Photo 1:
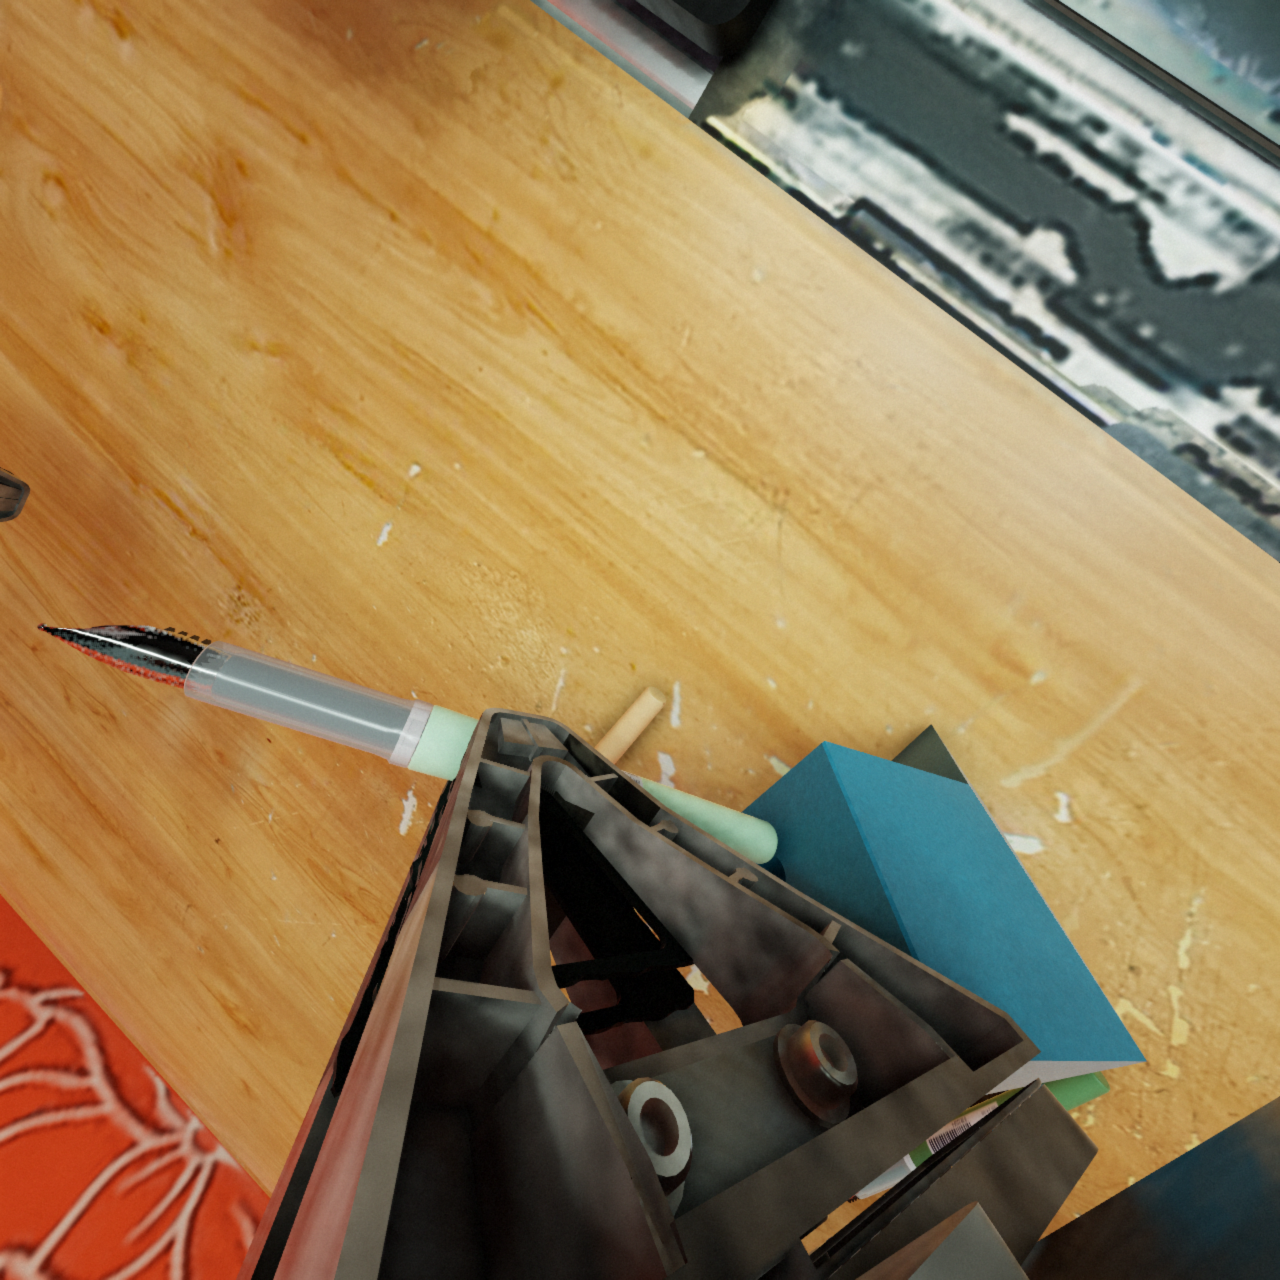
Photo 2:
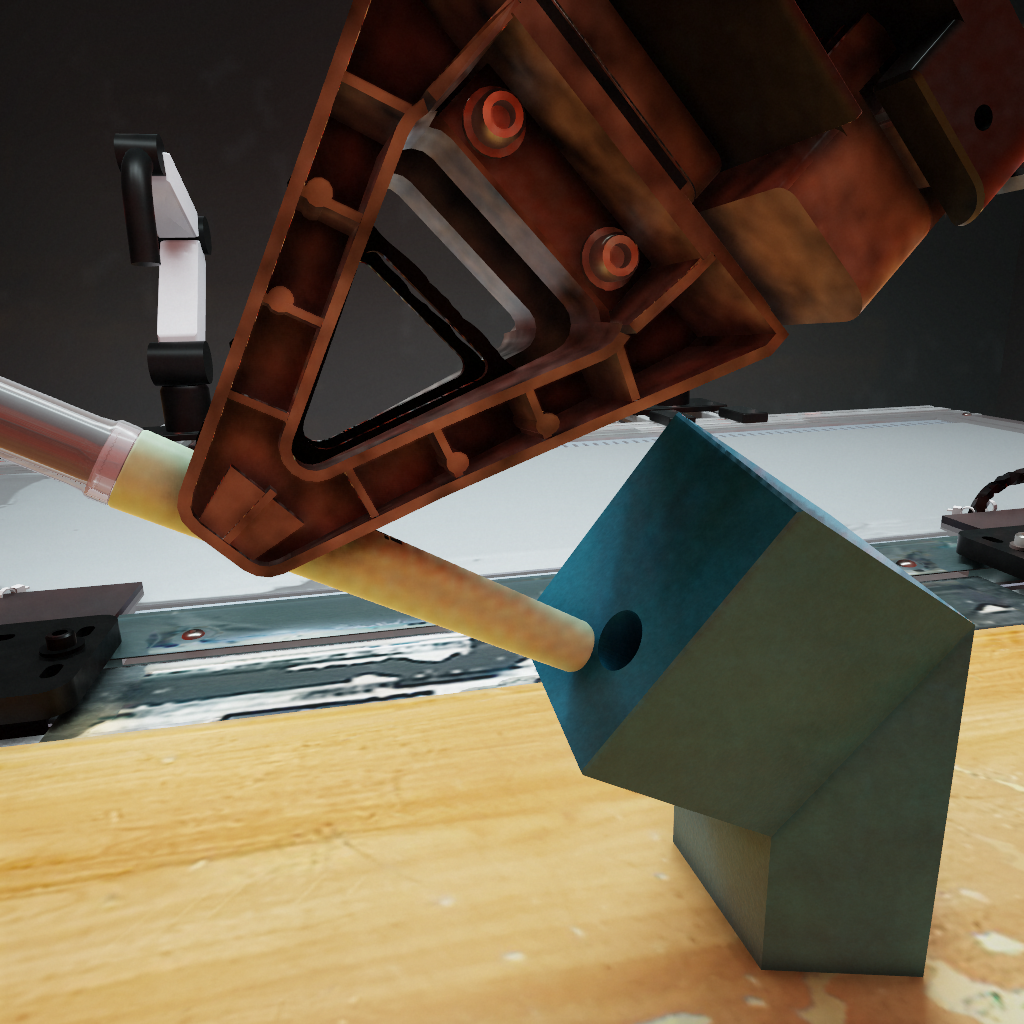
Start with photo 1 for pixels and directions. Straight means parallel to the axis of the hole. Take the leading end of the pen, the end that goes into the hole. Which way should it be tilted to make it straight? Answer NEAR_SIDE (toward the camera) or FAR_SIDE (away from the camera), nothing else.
NEAR_SIDE
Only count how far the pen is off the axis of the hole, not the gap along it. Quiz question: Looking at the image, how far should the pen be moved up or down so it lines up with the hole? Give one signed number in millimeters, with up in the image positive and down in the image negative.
-8 mm
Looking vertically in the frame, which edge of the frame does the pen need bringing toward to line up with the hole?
The bottom edge
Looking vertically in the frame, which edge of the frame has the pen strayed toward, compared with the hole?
The top edge
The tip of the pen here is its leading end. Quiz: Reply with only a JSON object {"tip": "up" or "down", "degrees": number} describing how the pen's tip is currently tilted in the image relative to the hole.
{"tip": "down", "degrees": 5}
